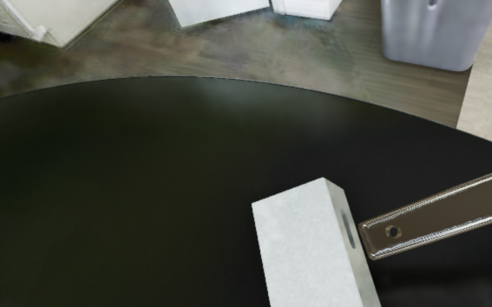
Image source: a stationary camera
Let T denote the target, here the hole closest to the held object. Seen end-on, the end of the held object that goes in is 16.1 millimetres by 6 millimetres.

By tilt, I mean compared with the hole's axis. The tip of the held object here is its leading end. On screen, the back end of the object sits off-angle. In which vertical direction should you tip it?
Down
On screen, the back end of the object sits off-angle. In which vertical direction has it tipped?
Up
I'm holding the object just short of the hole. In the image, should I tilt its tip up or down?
Up
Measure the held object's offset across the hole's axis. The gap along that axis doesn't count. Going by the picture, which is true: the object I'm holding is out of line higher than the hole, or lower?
lower
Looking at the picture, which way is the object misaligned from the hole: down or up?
Down
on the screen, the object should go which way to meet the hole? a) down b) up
b
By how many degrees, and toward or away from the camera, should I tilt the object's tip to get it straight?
7 degrees, toward the camera.
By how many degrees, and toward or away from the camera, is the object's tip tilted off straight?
7 degrees, away from the camera.
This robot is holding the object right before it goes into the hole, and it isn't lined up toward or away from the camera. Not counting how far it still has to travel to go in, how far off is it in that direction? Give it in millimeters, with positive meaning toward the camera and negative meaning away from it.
-11 mm
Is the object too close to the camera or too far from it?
Too far
